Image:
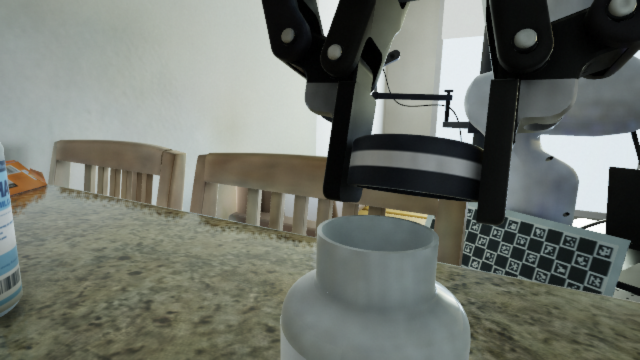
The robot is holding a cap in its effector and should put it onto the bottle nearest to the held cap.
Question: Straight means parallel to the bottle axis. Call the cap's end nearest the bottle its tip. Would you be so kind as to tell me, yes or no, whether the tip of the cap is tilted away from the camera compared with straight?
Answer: No
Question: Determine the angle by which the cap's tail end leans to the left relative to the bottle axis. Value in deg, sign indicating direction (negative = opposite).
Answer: -4
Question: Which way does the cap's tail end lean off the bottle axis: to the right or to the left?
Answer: Right
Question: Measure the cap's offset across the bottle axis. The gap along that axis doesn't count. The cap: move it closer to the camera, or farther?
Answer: Closer
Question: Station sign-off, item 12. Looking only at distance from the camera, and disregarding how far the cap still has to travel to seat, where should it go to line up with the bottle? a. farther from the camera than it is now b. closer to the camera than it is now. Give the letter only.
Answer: b
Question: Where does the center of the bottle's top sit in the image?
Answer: x=376, y=230
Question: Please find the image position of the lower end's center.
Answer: x=411, y=193
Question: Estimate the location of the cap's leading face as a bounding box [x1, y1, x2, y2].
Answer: [347, 184, 482, 202]
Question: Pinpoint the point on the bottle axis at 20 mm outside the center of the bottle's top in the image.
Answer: x=380, y=155
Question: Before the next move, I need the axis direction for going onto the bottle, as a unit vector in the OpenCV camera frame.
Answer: [-0.02, 0.99, 0.17]
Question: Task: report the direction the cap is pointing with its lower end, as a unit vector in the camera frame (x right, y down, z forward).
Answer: [-0.14, 0.99, -0.04]
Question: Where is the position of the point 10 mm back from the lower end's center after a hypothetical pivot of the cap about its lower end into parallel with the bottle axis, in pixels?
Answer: x=413, y=161
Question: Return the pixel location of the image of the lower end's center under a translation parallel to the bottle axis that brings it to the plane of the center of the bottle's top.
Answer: x=409, y=216
